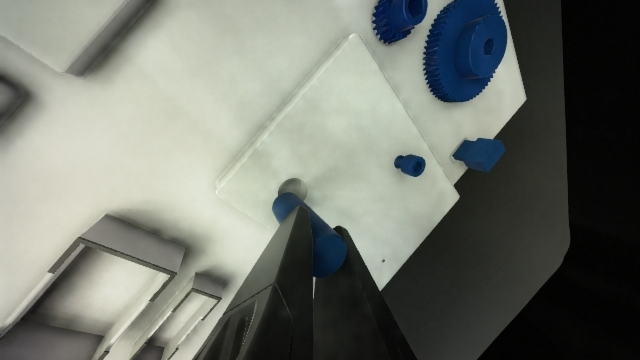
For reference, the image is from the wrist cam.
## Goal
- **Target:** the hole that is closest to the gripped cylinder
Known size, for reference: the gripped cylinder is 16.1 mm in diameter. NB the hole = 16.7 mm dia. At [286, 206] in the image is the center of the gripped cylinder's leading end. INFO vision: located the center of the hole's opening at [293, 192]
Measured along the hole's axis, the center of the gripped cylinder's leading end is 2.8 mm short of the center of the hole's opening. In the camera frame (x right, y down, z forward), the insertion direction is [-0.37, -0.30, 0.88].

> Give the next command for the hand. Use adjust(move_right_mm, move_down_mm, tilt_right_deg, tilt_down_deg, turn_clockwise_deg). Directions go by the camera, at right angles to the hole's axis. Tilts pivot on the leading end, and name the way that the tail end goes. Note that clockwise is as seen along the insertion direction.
adjust(4.6, -6.1, -3, 4, 0)
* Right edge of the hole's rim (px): [307, 190]
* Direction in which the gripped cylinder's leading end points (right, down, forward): [-0.41, -0.23, 0.88]
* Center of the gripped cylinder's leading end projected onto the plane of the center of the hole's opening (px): [285, 204]
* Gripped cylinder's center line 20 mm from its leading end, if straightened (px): [296, 224]
